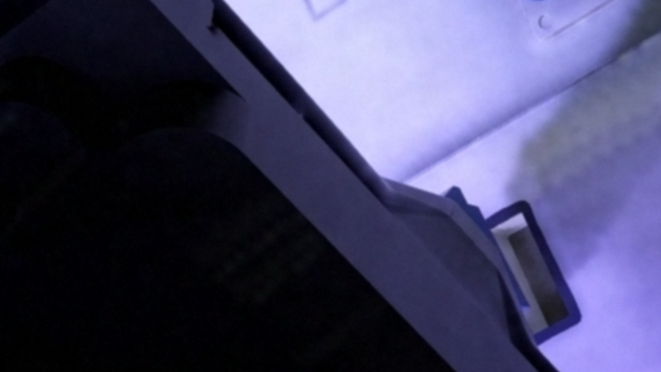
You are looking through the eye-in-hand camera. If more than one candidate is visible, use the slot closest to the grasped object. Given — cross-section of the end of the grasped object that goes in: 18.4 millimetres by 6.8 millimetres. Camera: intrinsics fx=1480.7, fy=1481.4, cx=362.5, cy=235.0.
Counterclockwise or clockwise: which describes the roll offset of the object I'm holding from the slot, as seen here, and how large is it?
Counterclockwise, 3°.
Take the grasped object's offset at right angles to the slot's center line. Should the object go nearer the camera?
Yes
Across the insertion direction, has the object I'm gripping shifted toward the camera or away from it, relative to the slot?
It has shifted away from the camera.
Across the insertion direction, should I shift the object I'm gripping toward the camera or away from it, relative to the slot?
I should shift it toward the camera.
